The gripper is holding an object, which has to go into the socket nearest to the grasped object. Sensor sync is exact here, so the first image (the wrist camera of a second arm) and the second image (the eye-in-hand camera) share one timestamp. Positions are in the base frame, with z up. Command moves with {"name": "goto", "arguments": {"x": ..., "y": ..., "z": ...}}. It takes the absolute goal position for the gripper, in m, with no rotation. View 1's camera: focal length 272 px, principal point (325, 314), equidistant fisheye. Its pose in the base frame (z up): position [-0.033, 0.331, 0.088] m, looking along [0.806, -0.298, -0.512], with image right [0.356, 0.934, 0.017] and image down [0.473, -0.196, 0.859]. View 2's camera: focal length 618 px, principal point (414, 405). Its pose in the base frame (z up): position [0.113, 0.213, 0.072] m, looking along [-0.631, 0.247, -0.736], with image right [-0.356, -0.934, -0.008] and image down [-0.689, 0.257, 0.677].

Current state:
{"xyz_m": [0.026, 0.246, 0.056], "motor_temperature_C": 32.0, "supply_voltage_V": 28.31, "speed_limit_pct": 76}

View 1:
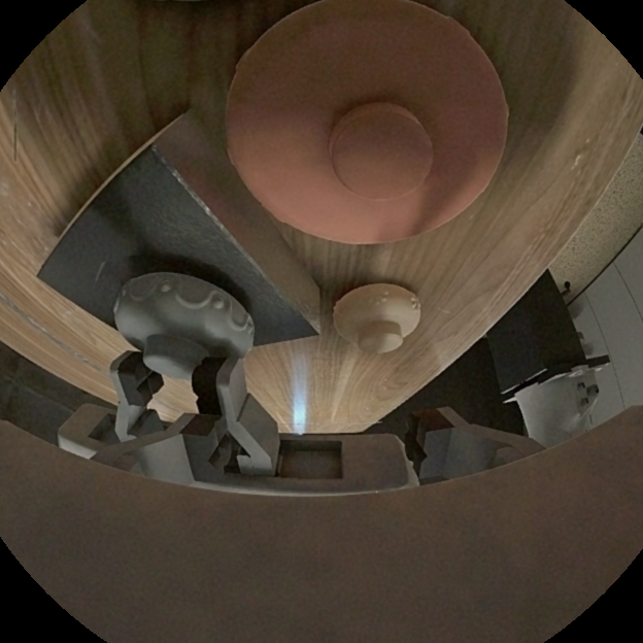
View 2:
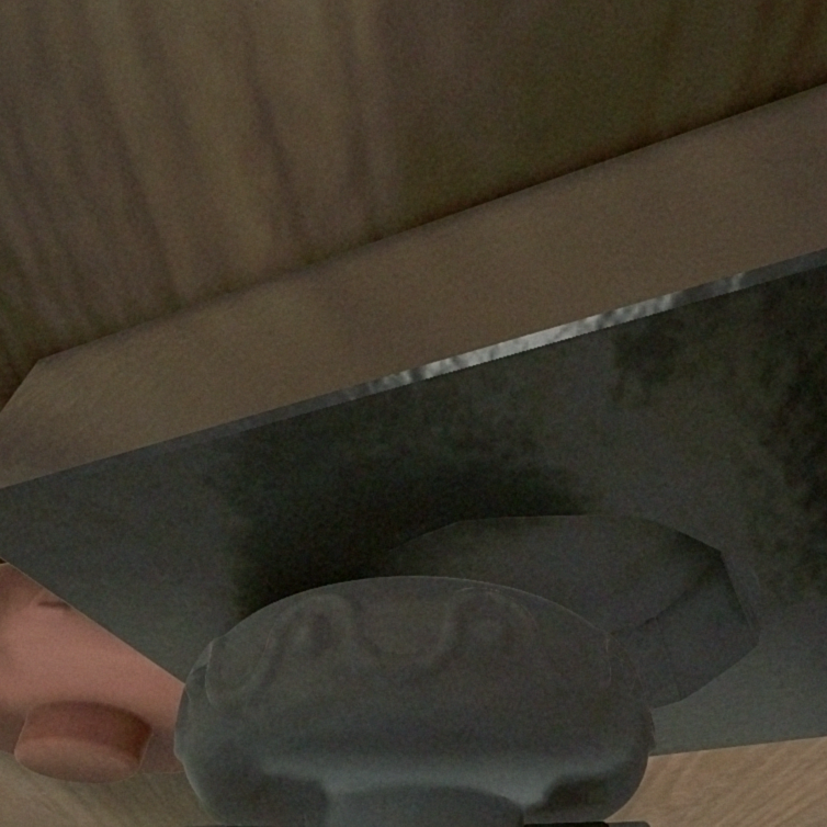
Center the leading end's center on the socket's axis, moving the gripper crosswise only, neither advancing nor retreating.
{"name": "goto", "arguments": {"x": 0.020, "y": 0.230, "z": 0.056}}
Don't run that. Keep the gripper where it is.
{"name": "goto", "arguments": {"x": 0.026, "y": 0.246, "z": 0.056}}
